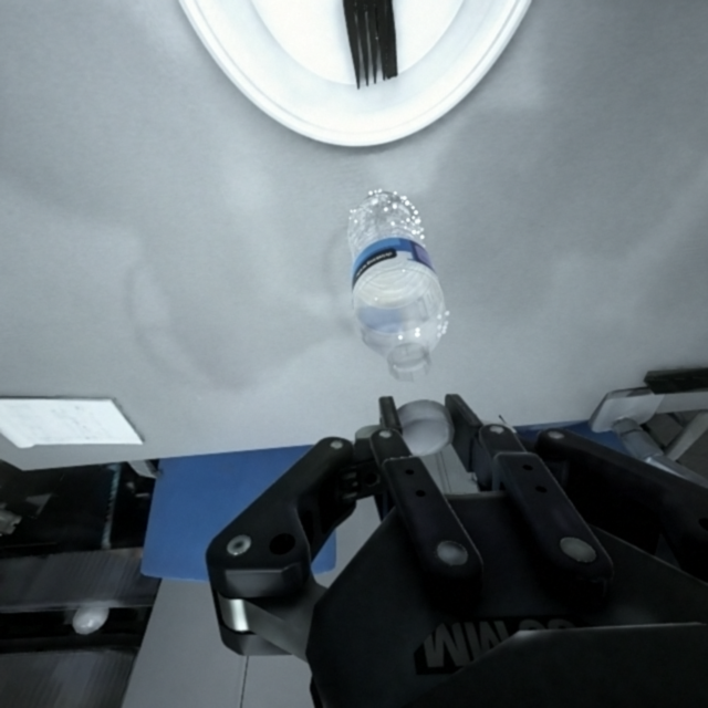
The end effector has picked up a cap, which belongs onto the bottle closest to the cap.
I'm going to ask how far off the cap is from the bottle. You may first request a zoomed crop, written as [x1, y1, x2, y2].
[350, 340, 500, 490]
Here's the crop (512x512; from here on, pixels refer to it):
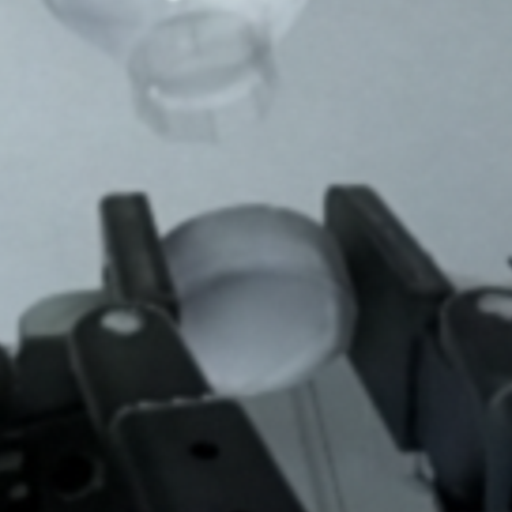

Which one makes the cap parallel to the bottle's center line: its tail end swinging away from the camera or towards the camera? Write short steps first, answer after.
If it were straight, the cap would be seen about 58° from end-on
It's seen about 51° from end-on
Its tail end leans 58 - 51 = 7° towards the camera, so its leading end points away from the camera
So: away

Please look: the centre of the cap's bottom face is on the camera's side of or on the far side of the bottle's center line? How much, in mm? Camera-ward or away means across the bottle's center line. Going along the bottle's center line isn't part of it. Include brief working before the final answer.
Leading end at [239, 269], bottle at [207, 100]
Gap along the axis ≈ 31.3 mm
Pushed straight on, it lands at [207, 110]
Its miss has a component of 10.2 px away from the camera
Scale that way ≈ 3.91 px/mm
Offset = 10.2 / 3.91 = 2.6 mm
So: 2.6 mm to the far side

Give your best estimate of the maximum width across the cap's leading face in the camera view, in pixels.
202

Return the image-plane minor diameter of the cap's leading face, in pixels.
128

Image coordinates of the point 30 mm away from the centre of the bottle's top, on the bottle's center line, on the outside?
[238, 252]

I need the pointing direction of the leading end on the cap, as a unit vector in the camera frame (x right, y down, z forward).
[-0.02, -0.63, 0.78]

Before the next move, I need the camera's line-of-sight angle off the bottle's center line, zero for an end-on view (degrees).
49

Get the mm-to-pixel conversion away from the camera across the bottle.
3.9

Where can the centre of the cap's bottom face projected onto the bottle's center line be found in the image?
[239, 259]
